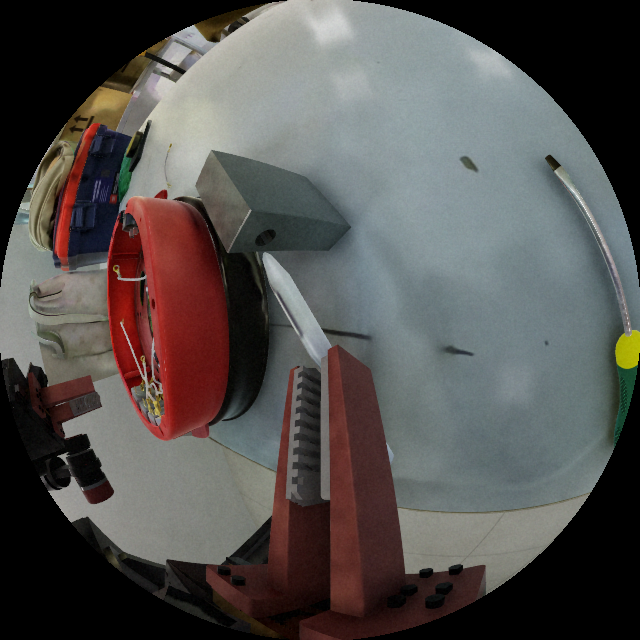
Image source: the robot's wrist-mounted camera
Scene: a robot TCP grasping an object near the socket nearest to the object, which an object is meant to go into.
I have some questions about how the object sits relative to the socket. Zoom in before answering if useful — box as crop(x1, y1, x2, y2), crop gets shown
crop(200, 210, 320, 330)
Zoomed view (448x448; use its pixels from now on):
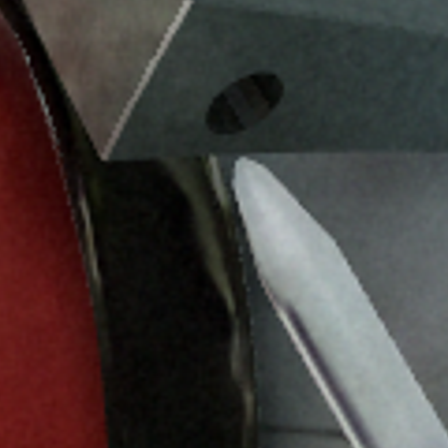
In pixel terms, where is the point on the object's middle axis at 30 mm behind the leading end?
(382, 411)
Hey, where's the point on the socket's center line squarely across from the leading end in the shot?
(263, 132)
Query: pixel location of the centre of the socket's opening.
(245, 104)
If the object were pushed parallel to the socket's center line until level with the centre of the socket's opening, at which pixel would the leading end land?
(222, 131)
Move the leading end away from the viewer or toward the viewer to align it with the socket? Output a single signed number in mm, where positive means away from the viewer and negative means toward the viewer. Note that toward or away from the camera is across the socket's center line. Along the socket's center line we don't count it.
-2
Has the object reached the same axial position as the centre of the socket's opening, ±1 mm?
No
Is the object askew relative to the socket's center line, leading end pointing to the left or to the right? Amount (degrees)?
Right, 2 degrees
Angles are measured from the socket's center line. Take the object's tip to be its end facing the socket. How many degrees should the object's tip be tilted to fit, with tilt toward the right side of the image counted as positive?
-2°
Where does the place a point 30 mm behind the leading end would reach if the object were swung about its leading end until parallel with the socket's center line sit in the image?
(392, 402)
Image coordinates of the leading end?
(240, 159)
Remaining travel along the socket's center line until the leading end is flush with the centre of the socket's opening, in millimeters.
4 mm
